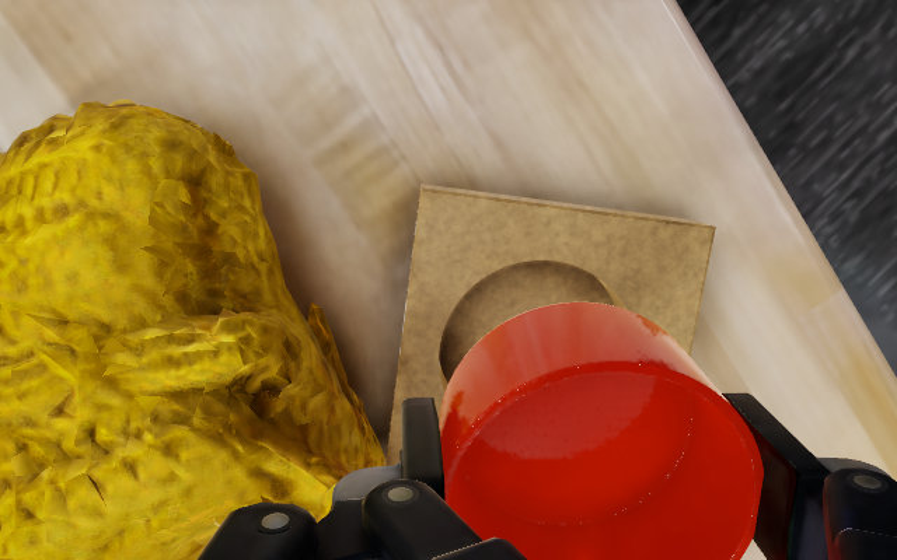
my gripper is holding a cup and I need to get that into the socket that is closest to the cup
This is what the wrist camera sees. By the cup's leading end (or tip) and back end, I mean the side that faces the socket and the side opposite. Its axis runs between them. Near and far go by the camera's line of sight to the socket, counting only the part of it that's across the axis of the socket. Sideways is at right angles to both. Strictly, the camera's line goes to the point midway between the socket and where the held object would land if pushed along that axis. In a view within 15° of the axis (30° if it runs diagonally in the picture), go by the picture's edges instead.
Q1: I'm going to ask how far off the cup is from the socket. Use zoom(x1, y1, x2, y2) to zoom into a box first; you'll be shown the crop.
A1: zoom(320, 0, 880, 560)
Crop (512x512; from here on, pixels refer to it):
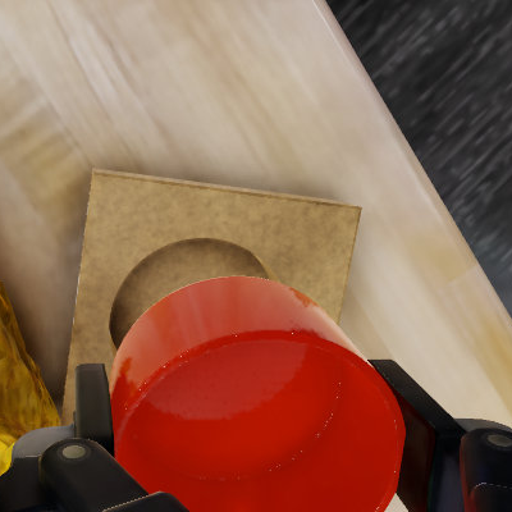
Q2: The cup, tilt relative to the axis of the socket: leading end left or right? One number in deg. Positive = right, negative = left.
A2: +5
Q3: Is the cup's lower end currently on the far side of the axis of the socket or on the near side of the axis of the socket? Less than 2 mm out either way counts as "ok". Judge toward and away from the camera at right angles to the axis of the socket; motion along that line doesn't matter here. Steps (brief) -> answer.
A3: Leading end at (228, 383), socket at (200, 328)
Gap along the axis ≈ 60.1 mm
Pushed straight in, it lands at (193, 318)
Its miss has a component of 11.4 px to the near side
Scale that way ≈ 2.82 px/mm
Offset = 11.4 / 2.82 = 4.0 mm
Answer: Near side
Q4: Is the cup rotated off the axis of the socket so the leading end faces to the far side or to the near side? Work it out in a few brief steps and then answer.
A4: If it were straight, the cup would be seen about 24° from end-on
It's seen about 33° from end-on
Its back end leans 33 - 24 = 9° to the far side, so its leading end points to the near side
Answer: Near side
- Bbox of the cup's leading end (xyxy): [110, 274, 346, 480]
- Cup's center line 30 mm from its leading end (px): (253, 457)
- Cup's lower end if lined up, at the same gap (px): (237, 395)
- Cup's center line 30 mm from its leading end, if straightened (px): (256, 435)
